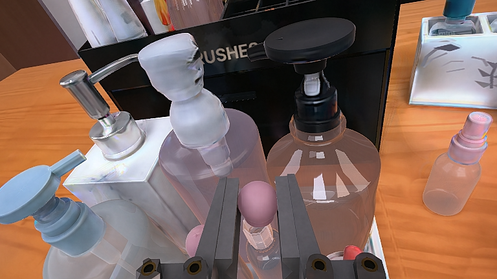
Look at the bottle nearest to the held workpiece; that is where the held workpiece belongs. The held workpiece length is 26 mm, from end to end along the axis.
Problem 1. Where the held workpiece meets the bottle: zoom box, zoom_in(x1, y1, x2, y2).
zoom_in(210, 160, 310, 260)
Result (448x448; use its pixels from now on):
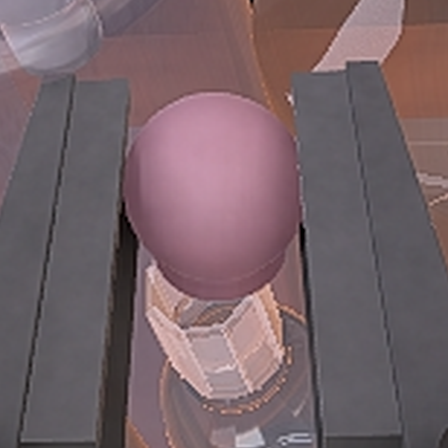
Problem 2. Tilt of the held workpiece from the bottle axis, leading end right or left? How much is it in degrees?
11° left
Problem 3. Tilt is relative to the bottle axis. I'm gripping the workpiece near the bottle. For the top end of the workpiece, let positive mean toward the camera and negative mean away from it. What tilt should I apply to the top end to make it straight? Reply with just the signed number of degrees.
3
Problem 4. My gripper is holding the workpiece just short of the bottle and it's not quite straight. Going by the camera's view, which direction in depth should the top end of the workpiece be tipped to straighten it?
Toward the camera
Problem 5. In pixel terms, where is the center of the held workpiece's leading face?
(219, 245)
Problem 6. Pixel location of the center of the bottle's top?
(201, 279)
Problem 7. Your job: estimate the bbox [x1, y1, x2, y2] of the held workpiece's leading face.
[153, 193, 286, 302]
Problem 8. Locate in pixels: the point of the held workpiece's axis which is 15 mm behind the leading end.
(214, 175)
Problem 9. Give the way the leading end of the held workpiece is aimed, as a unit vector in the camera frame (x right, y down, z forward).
[0.07, 0.81, 0.58]
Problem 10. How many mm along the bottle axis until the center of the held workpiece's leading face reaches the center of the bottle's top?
8.6 mm
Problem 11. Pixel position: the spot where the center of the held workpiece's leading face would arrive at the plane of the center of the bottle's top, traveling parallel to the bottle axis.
(231, 275)
